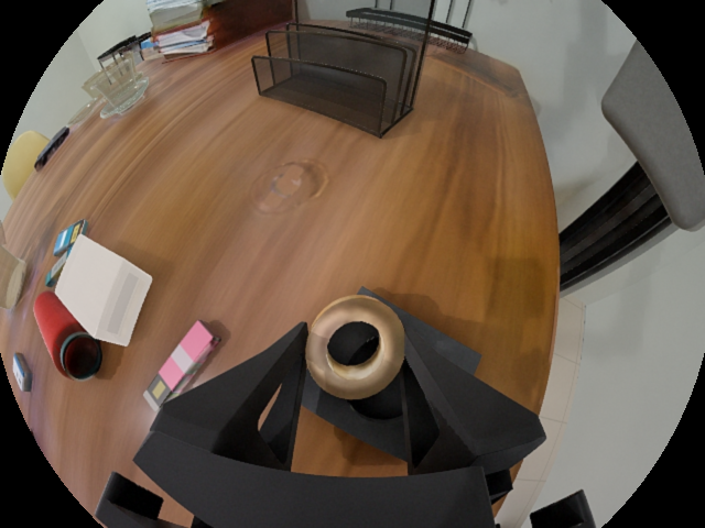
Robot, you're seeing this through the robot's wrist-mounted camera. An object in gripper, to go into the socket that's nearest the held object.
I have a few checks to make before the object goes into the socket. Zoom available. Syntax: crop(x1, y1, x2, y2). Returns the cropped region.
crop(240, 190, 490, 440)
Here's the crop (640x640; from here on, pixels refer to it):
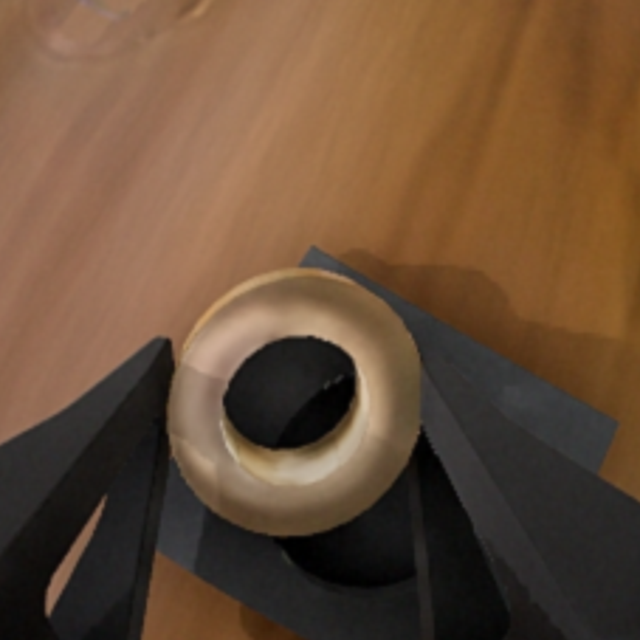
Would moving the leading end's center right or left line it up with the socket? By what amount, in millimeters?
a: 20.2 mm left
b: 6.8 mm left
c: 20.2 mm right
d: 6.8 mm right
c
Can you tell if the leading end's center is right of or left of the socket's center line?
Left
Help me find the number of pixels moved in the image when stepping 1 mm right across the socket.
4.8
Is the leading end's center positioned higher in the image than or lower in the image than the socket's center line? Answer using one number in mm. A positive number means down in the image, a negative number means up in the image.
-18.9
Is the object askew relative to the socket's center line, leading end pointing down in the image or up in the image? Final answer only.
Up
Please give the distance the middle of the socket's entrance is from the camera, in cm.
13.5 cm
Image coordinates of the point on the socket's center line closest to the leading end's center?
(396,483)
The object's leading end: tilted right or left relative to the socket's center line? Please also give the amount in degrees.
3° right
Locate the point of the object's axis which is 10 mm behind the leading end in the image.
(286,400)
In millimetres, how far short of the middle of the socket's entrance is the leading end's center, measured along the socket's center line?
Hard to tell from nearly end-on: probably 4 to 18 mm. A side view would settle it.
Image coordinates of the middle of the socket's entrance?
(385,481)
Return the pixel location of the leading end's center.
(288,386)
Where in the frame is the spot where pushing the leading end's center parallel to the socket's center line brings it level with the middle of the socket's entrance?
(285,392)
